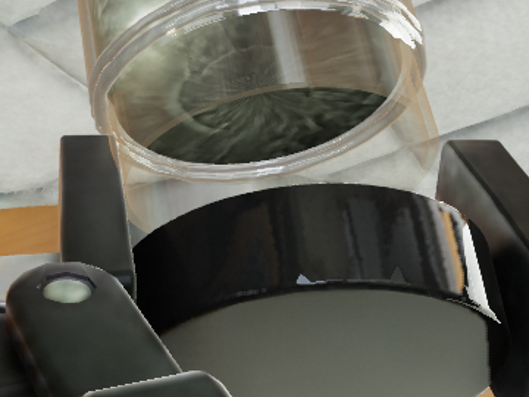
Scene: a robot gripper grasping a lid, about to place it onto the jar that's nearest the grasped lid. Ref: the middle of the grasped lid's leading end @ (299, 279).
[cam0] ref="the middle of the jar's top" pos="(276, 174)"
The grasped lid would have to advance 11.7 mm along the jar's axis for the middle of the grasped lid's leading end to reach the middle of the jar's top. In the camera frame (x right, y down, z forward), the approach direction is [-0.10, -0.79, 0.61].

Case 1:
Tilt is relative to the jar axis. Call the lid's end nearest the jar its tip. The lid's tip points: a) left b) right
b
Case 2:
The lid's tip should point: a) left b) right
a
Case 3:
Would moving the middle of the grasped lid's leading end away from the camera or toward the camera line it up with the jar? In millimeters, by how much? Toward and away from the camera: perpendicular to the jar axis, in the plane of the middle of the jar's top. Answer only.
Toward, 5.5 mm
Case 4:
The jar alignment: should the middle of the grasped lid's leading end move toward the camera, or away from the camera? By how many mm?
Toward, 5.5 mm
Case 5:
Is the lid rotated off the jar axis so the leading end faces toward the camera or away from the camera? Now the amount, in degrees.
Away, 3 degrees
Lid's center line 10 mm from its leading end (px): (310, 357)
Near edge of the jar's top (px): (257, 88)
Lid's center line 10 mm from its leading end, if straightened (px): (316, 358)
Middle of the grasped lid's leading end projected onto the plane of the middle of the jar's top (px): (280, 195)
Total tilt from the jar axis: 5 degrees
